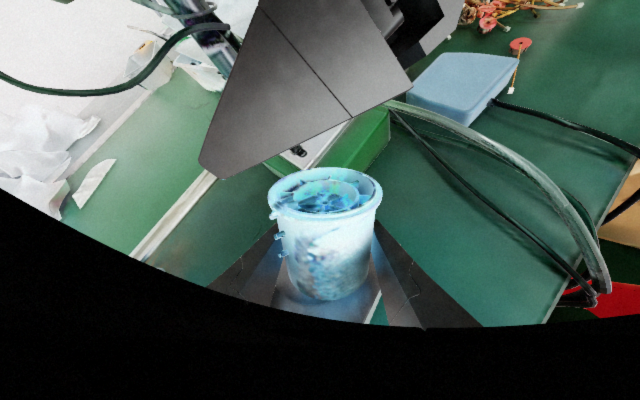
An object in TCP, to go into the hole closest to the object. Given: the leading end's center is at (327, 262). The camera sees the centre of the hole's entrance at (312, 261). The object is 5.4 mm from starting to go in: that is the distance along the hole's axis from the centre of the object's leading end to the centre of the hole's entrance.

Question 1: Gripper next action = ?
Swing the object's rear end 11° to the near side, pivoting on its leading end. Shift the object 10 mm left and 5 mm to the far side. Then slide it straight in.
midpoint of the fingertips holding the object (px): (330, 222)
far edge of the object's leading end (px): (325, 235)
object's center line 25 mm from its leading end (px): (326, 232)
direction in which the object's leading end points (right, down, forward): [0.05, 0.86, 0.52]
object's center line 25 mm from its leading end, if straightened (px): (328, 238)
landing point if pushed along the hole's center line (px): (327, 267)
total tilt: 11°
